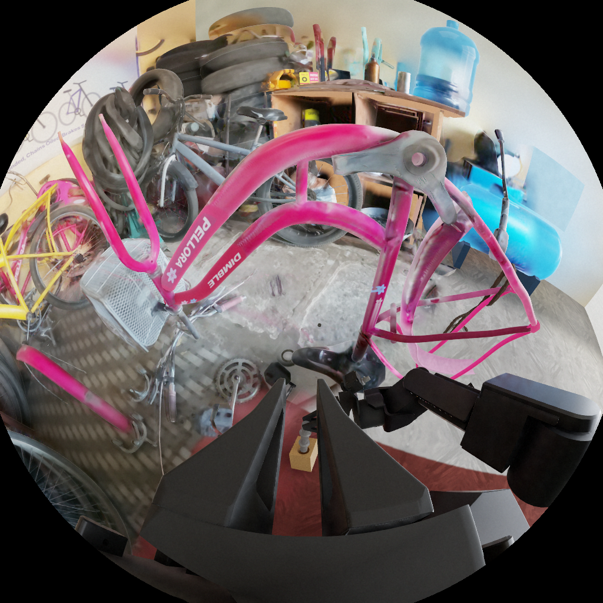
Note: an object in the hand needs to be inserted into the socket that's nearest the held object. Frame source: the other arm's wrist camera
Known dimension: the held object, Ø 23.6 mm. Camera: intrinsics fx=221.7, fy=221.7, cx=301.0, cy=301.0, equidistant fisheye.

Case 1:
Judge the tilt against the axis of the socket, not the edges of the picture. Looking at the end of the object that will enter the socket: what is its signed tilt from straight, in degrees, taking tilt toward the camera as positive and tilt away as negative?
-13°
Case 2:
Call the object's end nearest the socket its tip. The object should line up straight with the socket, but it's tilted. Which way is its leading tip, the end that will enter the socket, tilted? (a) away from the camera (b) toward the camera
a
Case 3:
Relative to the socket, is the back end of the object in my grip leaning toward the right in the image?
Yes
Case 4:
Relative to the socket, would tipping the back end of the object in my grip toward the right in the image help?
No
